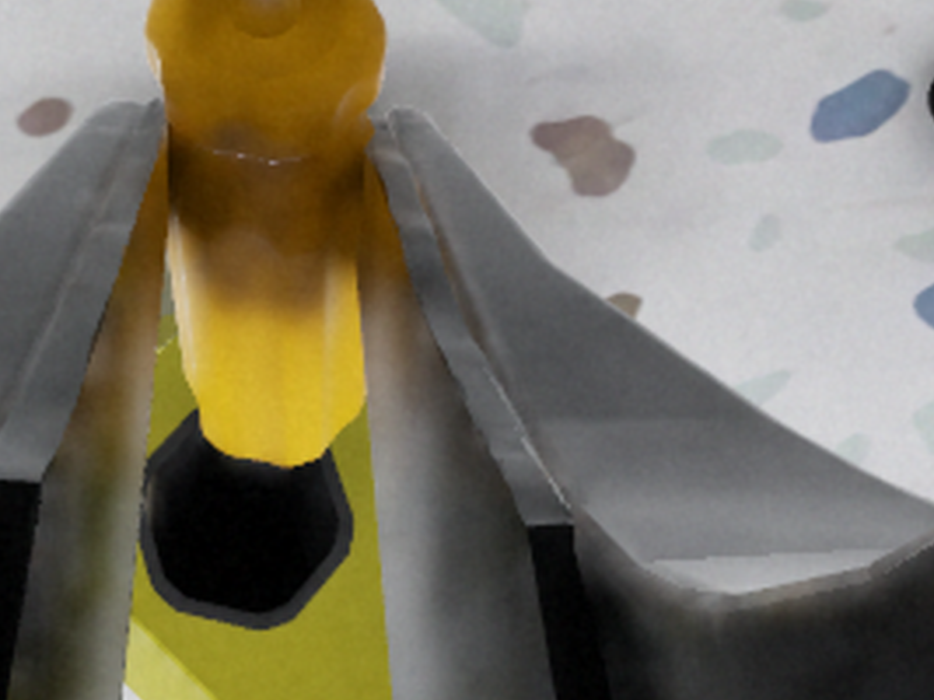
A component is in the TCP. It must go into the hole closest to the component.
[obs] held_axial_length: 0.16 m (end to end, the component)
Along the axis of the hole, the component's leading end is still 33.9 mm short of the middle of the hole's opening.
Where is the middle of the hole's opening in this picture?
(241, 512)

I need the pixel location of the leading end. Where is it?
(276, 385)

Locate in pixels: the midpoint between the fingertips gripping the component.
(270, 65)

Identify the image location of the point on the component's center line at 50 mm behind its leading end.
(269, 135)

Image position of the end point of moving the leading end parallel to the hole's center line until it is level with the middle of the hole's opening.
(259, 480)

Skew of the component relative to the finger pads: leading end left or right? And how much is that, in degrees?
Right, 1°

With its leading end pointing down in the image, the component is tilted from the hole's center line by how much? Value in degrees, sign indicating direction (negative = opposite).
4

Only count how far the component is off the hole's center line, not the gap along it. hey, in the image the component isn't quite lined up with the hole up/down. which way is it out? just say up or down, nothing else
up

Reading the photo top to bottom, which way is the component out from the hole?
Toward the top
